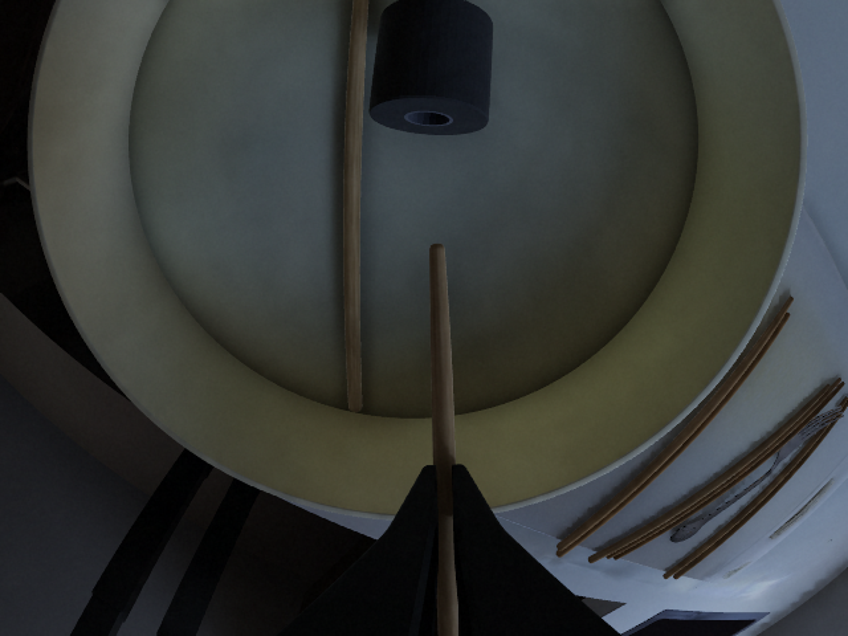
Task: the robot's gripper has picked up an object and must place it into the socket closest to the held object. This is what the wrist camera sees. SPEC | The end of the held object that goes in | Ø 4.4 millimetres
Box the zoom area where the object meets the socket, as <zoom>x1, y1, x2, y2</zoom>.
<zoom>220, 60, 560, 400</zoom>
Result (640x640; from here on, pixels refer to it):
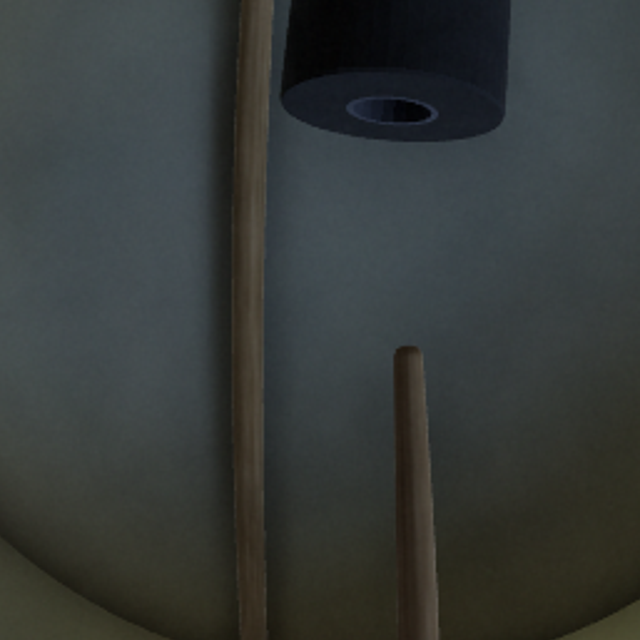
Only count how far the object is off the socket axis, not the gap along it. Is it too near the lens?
Yes
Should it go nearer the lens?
No
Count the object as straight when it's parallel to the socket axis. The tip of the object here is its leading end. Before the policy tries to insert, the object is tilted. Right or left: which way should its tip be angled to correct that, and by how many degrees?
Right, 7 degrees
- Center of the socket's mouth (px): [392, 111]
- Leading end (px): [407, 345]
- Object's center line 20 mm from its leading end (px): [413, 502]
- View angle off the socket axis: 72 deg
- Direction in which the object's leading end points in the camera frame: [-0.04, -0.99, -0.12]
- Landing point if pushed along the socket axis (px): [425, 108]
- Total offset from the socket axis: 5 mm
